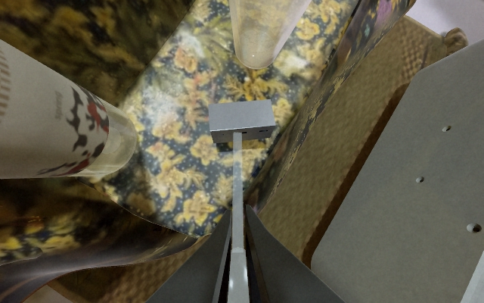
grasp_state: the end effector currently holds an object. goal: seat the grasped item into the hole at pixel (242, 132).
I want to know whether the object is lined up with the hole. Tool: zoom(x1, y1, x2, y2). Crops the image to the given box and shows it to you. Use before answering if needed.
zoom(180, 80, 280, 180)
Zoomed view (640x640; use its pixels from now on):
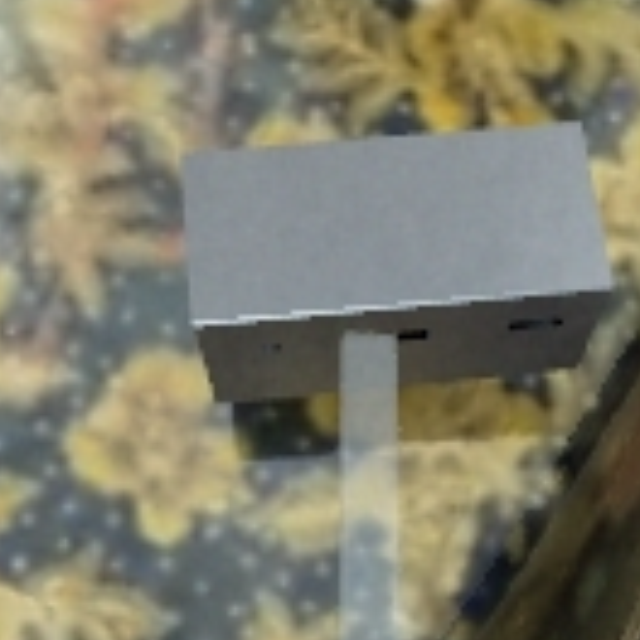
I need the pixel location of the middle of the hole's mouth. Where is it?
[403, 336]
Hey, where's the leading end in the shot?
[369, 335]
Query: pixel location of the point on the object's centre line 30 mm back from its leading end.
[370, 552]
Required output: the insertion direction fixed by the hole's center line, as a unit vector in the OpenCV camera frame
[-0.12, -0.93, 0.33]
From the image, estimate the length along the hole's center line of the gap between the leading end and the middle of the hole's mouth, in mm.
2.9 mm
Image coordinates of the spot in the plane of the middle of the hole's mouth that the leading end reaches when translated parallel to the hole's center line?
[366, 315]
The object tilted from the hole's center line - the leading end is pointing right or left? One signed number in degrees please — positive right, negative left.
+5
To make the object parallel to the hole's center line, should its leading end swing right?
No
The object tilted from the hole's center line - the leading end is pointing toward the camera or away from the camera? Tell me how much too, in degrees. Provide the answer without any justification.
Away, 9°
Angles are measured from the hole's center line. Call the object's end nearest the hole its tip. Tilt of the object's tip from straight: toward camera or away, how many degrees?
Away, 9°
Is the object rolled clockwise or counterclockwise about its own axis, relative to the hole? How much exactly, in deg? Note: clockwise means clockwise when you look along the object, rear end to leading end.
Can't tell exactly from this view: probably between 15° clockwise and 26° counterclockwise. A closer look or another angle would help.
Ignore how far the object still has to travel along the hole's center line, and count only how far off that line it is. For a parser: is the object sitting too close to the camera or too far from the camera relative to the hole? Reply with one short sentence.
It is too close to the camera.
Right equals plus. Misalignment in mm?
-4.5 mm
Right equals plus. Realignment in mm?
4.5 mm
